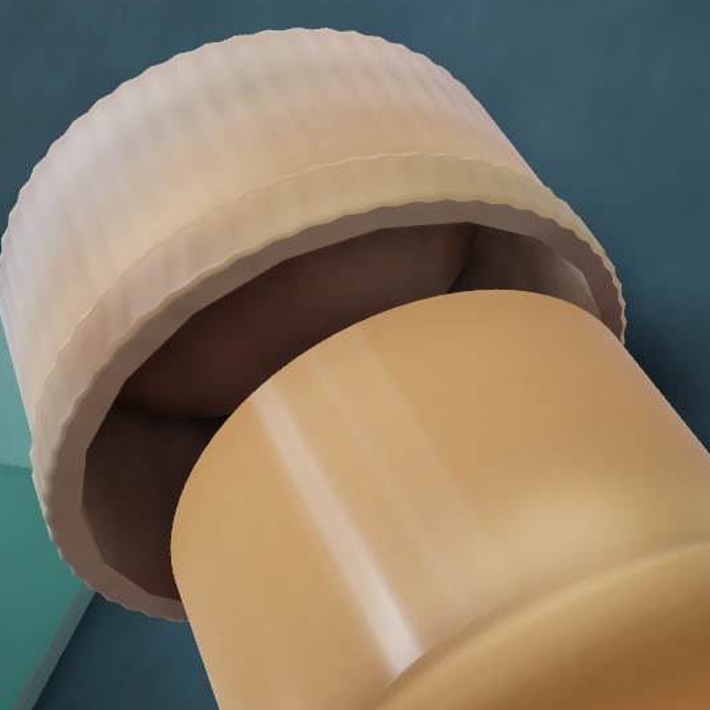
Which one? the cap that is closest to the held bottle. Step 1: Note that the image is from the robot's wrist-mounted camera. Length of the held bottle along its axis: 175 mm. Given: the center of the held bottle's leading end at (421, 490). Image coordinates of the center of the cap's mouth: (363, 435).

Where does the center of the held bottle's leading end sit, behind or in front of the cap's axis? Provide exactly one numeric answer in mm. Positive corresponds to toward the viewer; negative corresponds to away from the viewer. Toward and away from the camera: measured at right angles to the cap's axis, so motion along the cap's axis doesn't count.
-3
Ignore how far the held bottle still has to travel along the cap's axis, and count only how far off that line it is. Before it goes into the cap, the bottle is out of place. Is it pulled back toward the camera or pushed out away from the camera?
Pushed out
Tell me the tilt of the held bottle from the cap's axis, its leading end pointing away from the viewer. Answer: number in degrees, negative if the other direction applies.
+6
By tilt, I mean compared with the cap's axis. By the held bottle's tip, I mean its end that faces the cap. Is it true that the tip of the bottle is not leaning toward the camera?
Yes
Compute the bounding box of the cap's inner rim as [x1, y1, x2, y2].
[80, 223, 600, 607]
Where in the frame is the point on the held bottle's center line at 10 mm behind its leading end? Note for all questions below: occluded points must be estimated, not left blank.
(482, 599)
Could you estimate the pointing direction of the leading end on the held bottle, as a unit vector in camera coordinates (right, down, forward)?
[-0.45, -0.60, 0.66]
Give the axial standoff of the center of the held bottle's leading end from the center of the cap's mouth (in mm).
4 mm
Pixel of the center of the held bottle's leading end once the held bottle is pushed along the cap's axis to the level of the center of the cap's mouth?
(398, 446)
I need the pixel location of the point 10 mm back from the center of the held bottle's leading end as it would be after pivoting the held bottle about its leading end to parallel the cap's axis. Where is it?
(483, 608)
